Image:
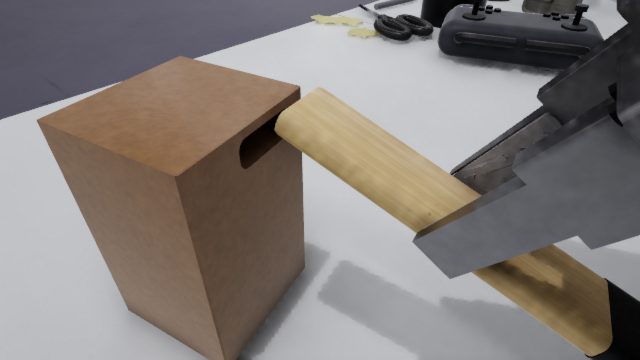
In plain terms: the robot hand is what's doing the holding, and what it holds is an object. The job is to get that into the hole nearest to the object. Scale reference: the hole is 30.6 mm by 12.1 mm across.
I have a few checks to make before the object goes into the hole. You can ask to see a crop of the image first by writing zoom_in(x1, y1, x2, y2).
zoom_in(170, 0, 510, 340)
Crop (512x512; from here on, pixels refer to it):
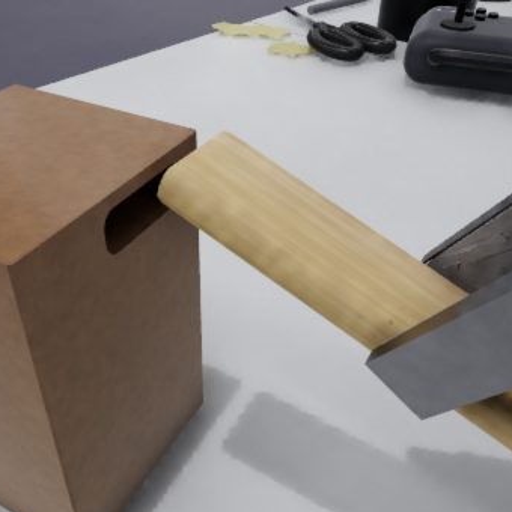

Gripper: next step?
Tilt the object's back end 18° up in the image and 12° closer to the camera, pivoting on its leading end. Turn it 2° counterclockwise, as seen from its back end. Shift the object 13.4 mm down in the image and 1.9 mm closer to the camera. Then push it straight in.

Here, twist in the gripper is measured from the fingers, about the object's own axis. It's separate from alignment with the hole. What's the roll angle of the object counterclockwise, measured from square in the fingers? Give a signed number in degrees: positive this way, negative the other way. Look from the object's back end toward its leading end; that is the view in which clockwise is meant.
-2

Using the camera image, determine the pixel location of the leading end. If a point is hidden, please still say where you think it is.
[191, 161]

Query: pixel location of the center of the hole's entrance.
[145, 207]

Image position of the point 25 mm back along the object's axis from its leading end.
[278, 221]

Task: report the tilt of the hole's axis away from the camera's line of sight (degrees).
59

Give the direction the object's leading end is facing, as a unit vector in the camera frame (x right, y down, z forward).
[-0.80, -0.58, 0.14]

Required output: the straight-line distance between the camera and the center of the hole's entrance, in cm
14.7 cm

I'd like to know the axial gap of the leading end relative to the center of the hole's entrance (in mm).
7.4

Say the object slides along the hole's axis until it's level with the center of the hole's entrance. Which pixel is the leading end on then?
[164, 153]
